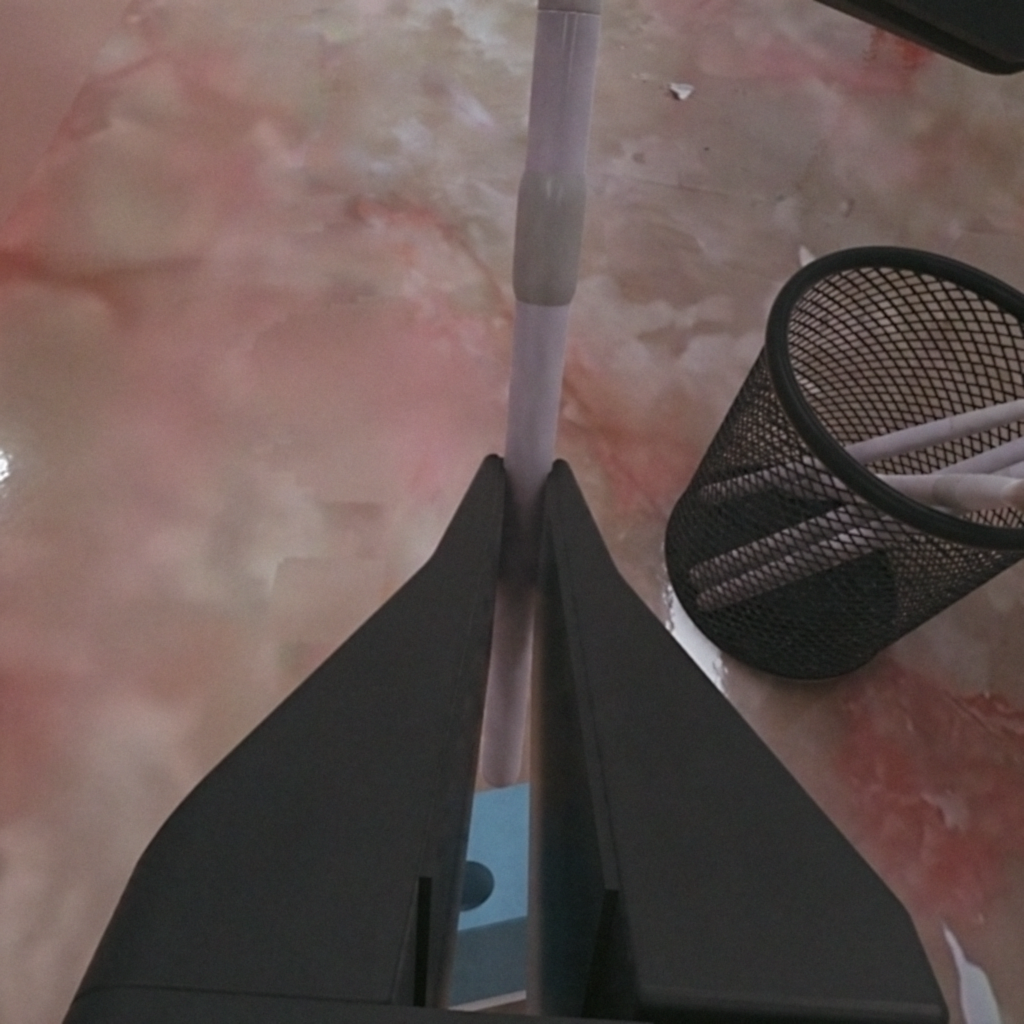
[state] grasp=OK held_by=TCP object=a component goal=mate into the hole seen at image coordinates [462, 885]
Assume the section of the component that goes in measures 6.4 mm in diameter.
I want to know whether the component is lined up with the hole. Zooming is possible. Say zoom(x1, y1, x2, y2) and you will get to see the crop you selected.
zoom(340, 604, 760, 1024)
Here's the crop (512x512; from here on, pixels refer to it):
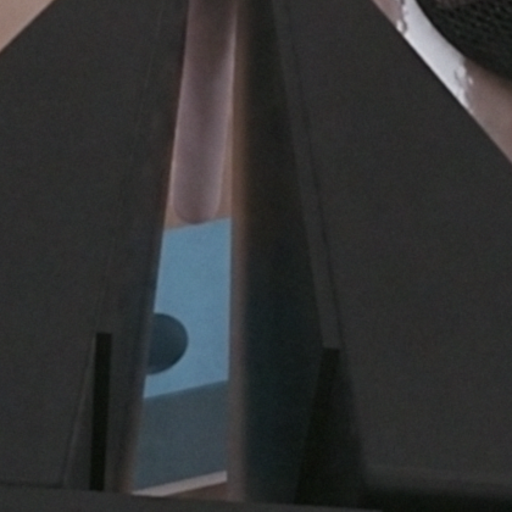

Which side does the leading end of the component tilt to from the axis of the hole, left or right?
left

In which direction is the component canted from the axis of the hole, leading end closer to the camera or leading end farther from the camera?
farther

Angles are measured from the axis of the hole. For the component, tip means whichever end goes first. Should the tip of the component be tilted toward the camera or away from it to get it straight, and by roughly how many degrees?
Toward the camera, 2.1°

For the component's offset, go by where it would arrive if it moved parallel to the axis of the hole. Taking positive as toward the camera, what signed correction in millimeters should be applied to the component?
-6.3 mm

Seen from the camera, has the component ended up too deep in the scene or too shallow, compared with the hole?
Too shallow

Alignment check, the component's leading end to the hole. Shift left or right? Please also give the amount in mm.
8.5 mm left
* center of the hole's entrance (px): [149, 342]
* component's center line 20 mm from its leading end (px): [204, 96]
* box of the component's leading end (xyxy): [173, 204, 213, 233]
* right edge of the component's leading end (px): [213, 217]
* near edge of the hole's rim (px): [153, 374]
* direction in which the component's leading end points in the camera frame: [-0.08, 0.89, 0.44]
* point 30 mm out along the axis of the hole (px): [124, 184]
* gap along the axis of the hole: 27.7 mm
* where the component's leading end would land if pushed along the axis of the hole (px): [212, 367]
